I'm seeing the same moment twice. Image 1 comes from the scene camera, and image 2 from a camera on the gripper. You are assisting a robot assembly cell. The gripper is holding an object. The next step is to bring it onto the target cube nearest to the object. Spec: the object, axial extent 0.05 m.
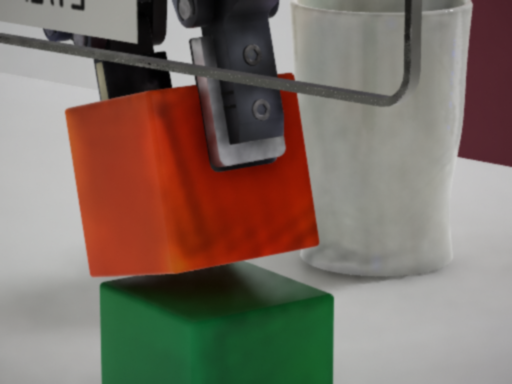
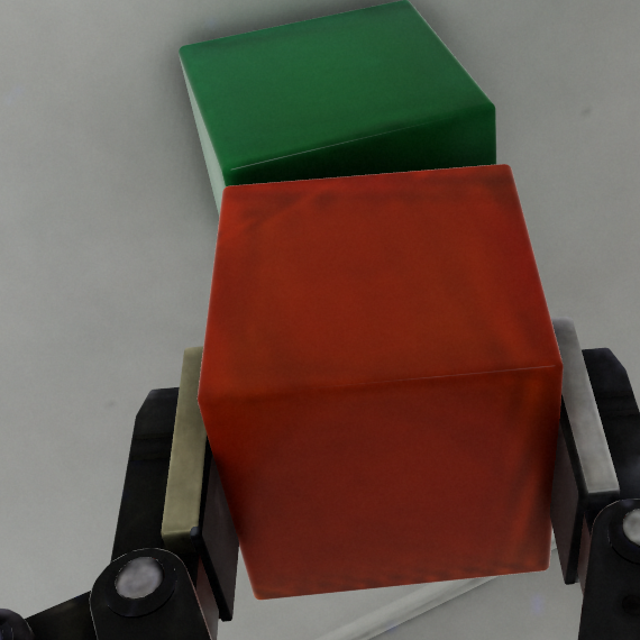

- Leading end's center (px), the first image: [203, 262]
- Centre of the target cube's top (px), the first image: [215, 287]
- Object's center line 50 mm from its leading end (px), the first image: [177, 90]
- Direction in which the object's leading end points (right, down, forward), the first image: [0.15, 0.99, 0.03]
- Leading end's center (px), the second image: [378, 281]
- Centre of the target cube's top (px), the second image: [378, 246]
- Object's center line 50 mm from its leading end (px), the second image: [393, 497]
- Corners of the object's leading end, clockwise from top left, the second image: [221, 183], [511, 160], [508, 362], [265, 384]
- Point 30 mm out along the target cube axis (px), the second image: [431, 347]
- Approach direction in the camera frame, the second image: [-0.35, -0.61, 0.71]
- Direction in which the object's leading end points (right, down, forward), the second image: [-0.10, -0.66, 0.75]
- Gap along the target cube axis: 7.4 mm
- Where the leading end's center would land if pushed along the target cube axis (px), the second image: [366, 258]
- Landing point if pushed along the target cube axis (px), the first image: [204, 286]
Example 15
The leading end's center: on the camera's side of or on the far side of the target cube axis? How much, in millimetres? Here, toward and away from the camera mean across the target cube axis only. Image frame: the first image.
Far side, 0.8 mm
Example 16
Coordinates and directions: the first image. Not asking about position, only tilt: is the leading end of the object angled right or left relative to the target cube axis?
Right
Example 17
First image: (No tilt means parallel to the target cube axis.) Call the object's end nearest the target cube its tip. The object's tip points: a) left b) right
b
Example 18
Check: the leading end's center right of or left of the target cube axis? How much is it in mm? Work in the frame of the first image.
Left, 3.3 mm
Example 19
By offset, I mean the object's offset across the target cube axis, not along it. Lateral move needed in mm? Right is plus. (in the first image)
3.3 mm
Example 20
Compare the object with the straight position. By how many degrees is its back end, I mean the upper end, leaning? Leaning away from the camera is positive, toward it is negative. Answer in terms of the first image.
+12°
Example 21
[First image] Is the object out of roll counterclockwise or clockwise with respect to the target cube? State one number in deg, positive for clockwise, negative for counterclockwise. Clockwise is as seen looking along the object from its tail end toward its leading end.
1
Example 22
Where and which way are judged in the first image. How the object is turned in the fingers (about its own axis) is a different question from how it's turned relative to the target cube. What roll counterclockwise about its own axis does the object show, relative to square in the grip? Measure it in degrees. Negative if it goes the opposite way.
0
